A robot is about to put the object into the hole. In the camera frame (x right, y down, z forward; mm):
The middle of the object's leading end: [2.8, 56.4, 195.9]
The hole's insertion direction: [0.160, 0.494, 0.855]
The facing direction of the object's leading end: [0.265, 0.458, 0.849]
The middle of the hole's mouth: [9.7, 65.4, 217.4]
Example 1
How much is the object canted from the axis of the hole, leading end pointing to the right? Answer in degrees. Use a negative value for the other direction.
6
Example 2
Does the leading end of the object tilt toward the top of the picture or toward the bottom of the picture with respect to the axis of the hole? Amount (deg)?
2 degrees up
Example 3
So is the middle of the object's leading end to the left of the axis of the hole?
yes
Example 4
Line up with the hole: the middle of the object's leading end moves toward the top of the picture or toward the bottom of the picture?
up
